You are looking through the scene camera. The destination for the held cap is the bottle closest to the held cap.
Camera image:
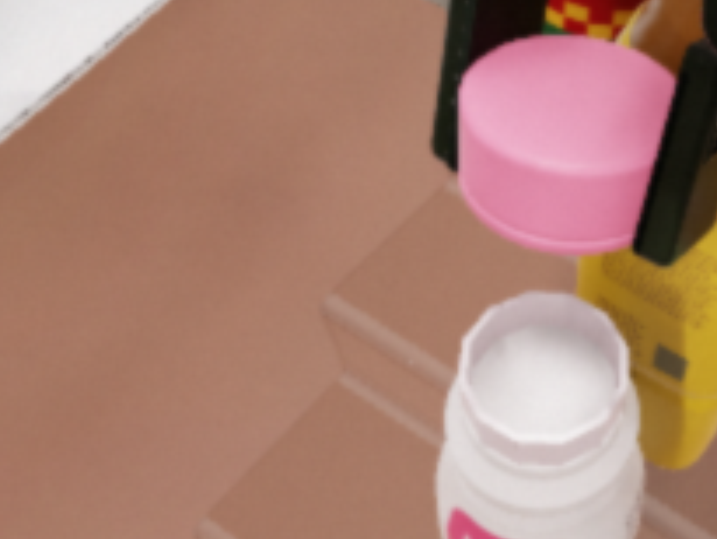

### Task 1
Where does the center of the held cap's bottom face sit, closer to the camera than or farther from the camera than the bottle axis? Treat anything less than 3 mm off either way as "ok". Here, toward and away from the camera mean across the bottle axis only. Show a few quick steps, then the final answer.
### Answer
Lower end at (569, 180), bottle at (545, 363)
Gap along the axis ≈ 30.6 mm
Pushed straight on, it lands at (564, 272)
Its miss has a component of 90.6 px farther from the camera
Scale that way ≈ 4.19 px/mm
Offset = 90.6 / 4.19 = 21.6 mm
Answer: Farther
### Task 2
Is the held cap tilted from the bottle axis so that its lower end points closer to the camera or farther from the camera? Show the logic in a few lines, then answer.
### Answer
If it were straight, the held cap would be seen about 40° from end-on
It's seen about 49° from end-on
Its upper end leans 49 - 40 = 9° farther from the camera, so its lower end points closer to the camera
Answer: Closer
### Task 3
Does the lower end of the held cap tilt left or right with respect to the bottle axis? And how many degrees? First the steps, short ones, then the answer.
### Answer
Lower end at (569, 180)
10 mm back along its center line: (573, 137)
If it were straight, that would be at (572, 143)
The difference has a component of 1.4 px right
At about 5.78 px/mm, that's 1.4 / 5.78 = 0.2 mm
Its upper end leans asin(0.2 / 10) = 1° that way, so its lower end points left
Answer: 1° left
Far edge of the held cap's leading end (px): (571, 116)
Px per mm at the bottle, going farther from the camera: 4.5
